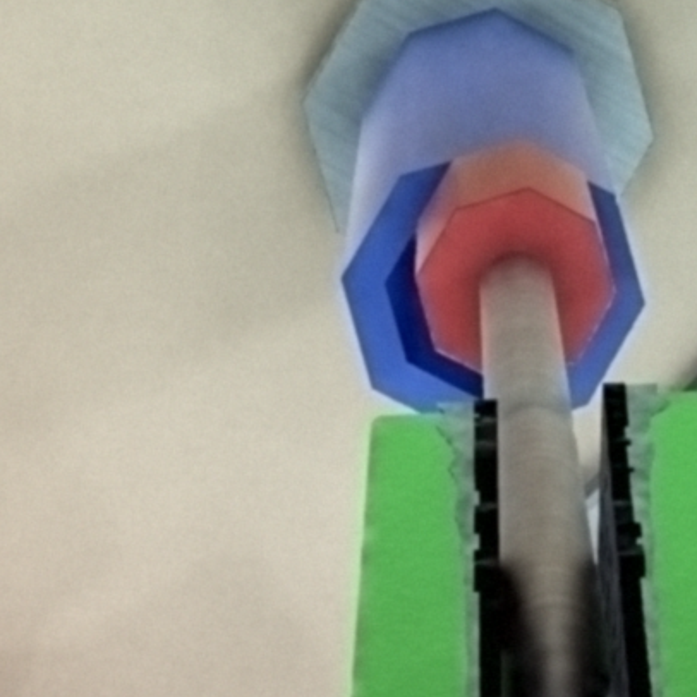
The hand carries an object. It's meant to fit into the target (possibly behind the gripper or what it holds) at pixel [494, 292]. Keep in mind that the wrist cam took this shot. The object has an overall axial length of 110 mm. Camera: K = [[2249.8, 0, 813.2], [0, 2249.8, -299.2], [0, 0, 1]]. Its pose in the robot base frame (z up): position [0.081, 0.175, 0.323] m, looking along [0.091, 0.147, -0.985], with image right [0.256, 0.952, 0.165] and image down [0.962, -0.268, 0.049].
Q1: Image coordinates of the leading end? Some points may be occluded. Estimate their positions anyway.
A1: (510,228)
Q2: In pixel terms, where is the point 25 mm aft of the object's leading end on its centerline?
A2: (517,298)
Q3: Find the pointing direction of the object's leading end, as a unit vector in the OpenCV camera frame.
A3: [-0.16, -0.04, 0.99]
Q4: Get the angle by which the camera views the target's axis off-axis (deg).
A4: 17
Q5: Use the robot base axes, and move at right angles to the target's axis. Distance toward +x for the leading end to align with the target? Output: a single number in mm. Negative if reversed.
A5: 6
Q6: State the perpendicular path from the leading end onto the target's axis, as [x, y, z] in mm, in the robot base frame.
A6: [6.2, -3.4, 0.0]
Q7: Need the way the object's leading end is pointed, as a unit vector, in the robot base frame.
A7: [0.02, 0.00, -1.00]
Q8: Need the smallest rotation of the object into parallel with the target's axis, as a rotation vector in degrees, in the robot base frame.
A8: [0, 1, 0]
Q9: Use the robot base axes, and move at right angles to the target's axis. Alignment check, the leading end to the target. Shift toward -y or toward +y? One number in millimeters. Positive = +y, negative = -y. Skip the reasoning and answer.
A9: -3
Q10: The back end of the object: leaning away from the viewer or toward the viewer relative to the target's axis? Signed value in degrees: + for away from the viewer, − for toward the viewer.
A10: -1
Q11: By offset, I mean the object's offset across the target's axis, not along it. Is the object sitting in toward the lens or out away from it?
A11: in
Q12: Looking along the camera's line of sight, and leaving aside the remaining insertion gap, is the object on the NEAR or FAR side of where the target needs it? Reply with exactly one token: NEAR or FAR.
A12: NEAR
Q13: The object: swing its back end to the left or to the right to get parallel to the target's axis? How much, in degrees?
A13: 0°
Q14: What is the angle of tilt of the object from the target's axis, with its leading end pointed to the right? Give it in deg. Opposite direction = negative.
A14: 0
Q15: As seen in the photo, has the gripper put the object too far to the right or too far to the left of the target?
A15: It has put it too far to the right.
